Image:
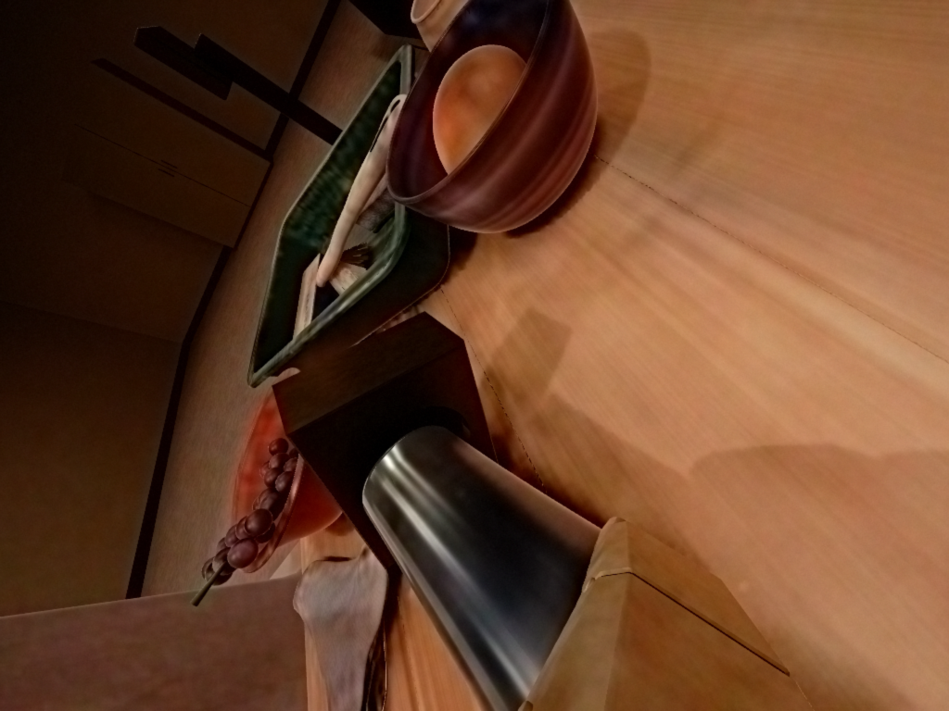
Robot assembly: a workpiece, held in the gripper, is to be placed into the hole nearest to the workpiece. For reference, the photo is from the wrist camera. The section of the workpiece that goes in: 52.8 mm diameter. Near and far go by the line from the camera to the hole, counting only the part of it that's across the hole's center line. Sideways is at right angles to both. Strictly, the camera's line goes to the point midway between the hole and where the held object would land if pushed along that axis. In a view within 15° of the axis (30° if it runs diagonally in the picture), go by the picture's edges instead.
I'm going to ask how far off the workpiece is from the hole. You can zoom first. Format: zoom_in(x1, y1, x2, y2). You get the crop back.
zoom_in(280, 301, 690, 711)
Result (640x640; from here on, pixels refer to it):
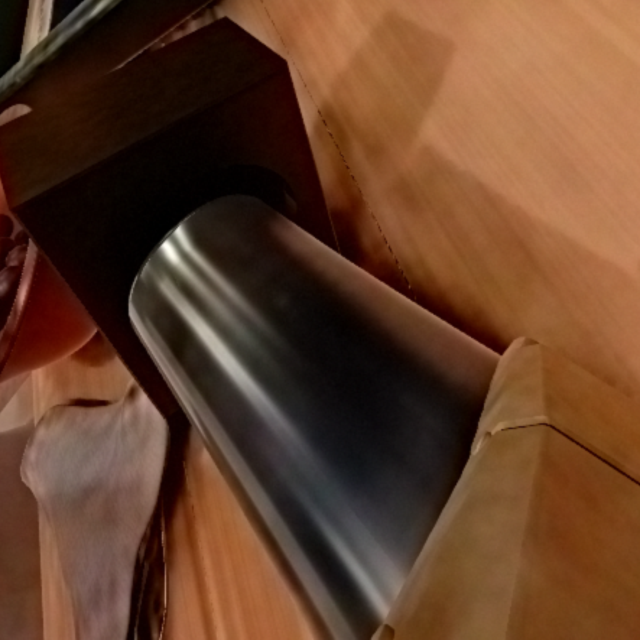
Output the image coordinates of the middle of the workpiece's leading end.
(199, 260)
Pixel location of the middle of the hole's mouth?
(221, 241)
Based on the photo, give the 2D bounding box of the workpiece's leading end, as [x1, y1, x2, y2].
[125, 191, 261, 329]
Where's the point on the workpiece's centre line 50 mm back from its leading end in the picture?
(325, 392)
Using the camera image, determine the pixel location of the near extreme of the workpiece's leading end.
(174, 220)
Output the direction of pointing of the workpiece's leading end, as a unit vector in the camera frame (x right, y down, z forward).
[-0.69, -0.47, 0.55]
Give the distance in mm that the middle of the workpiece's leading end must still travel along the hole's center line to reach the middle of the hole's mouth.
7 mm
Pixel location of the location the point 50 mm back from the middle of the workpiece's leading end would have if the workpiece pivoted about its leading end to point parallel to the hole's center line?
(289, 401)
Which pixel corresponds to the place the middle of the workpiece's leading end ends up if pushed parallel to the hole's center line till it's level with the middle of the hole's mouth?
(190, 245)
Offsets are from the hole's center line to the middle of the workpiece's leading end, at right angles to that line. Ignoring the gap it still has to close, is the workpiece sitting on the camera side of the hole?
Yes
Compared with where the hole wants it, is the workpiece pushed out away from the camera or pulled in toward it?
Pulled in
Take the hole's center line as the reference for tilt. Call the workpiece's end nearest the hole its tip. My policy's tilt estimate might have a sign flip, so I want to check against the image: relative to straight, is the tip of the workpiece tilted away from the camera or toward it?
The tip is tilted toward the camera.
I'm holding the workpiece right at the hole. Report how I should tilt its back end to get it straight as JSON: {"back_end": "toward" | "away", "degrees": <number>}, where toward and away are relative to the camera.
{"back_end": "toward", "degrees": 13}
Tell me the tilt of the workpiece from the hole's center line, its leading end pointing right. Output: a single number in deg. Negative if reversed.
-9
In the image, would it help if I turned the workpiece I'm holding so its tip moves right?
Yes
